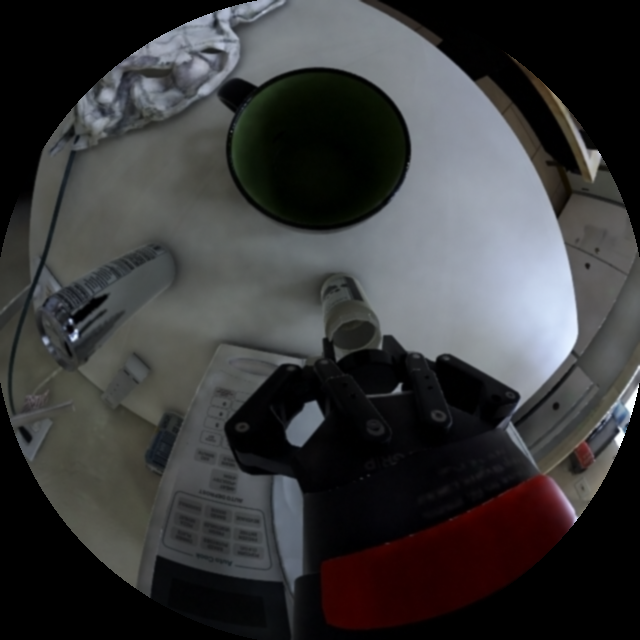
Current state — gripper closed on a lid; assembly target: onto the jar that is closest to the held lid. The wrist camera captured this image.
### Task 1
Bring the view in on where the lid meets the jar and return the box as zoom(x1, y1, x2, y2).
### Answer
zoom(290, 300, 400, 410)
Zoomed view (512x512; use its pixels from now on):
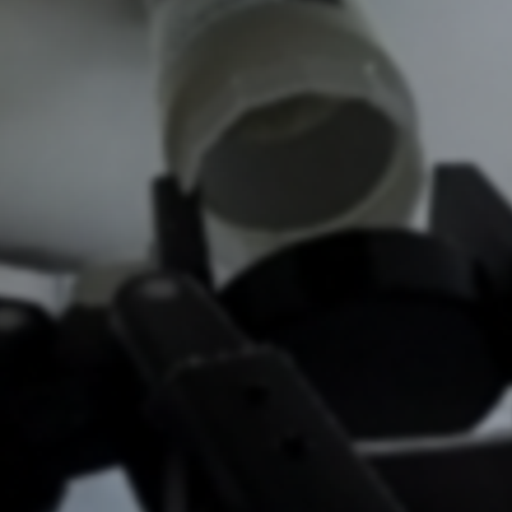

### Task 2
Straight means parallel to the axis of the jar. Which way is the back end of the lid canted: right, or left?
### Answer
It's canted left.

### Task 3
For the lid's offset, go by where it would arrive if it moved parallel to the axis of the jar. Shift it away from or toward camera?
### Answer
Toward

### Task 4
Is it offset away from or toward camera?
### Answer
Away

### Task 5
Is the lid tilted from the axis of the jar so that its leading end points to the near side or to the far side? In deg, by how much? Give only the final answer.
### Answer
Near side, 6.6°
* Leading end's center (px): [347, 334]
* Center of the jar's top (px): [306, 191]
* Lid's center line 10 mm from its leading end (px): [358, 389]
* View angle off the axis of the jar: 37.4°
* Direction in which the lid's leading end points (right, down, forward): [-0.03, -0.61, 0.79]
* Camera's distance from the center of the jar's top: 16.1 cm
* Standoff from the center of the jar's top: 20.6 mm
